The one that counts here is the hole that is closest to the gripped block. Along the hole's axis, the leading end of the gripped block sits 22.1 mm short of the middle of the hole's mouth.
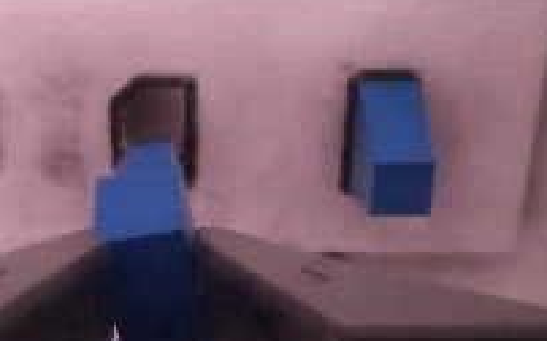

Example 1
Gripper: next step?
Roll the gripped block 11 deg clockwise, as seen from its tail end. Move the gripped block 3.8 mm further from the camera. Then slide it straight in.
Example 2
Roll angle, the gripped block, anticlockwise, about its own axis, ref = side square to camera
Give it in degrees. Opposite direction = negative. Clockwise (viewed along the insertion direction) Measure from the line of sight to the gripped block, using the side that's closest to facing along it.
11
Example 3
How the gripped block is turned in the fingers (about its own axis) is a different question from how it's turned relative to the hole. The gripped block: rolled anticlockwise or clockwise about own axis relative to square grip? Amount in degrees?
11 deg anticlockwise
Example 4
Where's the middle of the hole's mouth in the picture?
(154, 134)
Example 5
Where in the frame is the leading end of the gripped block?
(153, 191)
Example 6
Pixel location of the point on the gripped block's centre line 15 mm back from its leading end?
(154, 253)
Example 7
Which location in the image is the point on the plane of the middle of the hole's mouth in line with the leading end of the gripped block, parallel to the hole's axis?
(152, 114)
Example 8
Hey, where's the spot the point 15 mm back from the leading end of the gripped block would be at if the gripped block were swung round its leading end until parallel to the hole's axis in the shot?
(154, 255)
